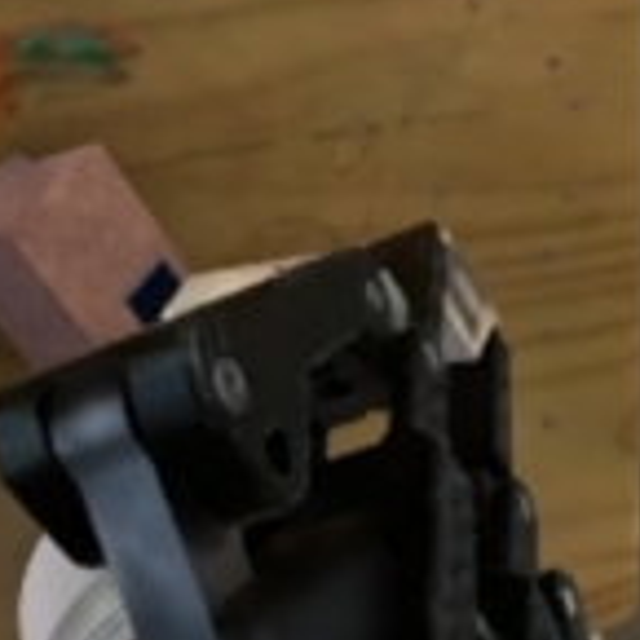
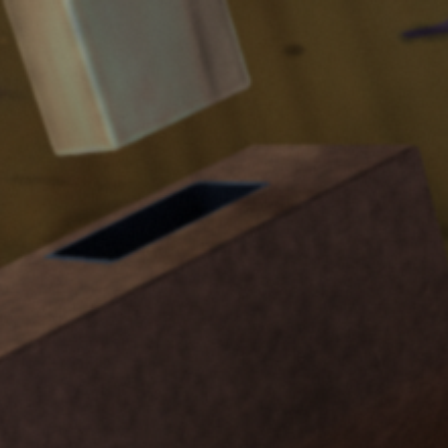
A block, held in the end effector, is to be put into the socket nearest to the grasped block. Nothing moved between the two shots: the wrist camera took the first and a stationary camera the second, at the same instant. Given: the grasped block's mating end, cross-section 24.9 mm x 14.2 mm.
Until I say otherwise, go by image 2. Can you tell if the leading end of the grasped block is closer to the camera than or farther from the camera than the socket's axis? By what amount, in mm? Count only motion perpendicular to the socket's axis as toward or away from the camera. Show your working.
Image 2: leading end at (154, 122), socket at (157, 220)
Image 1: leading end at (202, 331), socket at (174, 319)
Let g be the gap along the axis, d the offset away from image 2's camera, and s the offset to the right in image 2
s ≈ 3.5 mm
In image 2 it looks 12.6 mm out along the axis: 0.97 g + 0.24 d = 12.6
In image 1 it looks 6.5 mm out along the axis: 0.65 g + 0.76 d + 0.06 s = 6.5
Solving: g = 13.9 mm, d = -3.6 mm
Answer: closer, 3.6 mm

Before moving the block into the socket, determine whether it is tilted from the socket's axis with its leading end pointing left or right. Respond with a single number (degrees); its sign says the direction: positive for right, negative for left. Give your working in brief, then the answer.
Leading end at (154, 122)
10 mm back along its center line: (131, 50)
If it were straight, that would be at (132, 50)
The difference has a component of 1.5 px left
At about 7.6 px/mm, that's 1.5 / 7.6 = 0.2 mm
Its back end leans asin(0.2 / 10) = 1° that way, so its leading end points right
Answer: 1

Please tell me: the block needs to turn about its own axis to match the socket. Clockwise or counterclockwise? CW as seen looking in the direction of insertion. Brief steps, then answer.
Across its leading end, its midline runs from (83, 154) to (221, 90)
Matched to the socket, that would run from (81, 155) to (223, 90)
So it's rolled about 3° counterclockwise
Answer: clockwise

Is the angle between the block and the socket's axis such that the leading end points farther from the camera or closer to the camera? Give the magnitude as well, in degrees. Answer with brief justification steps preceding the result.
If it were straight, the block would be seen about 79° from end-on
It's seen about 81° from end-on
Its back end leans 81 - 79 = 2° farther from the camera, so its leading end points closer to the camera
Answer: closer, 2 degrees

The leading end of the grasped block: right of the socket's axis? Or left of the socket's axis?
right
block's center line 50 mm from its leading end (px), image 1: (366, 310)
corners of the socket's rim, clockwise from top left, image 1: (163, 260), (218, 336), (185, 379), (126, 301)
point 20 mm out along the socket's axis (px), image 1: (228, 313)
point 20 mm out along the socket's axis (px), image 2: (115, 82)
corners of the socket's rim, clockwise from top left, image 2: (50, 254), (194, 183), (264, 185), (115, 260)
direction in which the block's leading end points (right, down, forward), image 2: [0.32, 0.91, 0.27]
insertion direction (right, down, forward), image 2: [0.30, 0.90, 0.31]
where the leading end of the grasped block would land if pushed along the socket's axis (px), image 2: (183, 218)
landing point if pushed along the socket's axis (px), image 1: (165, 335)
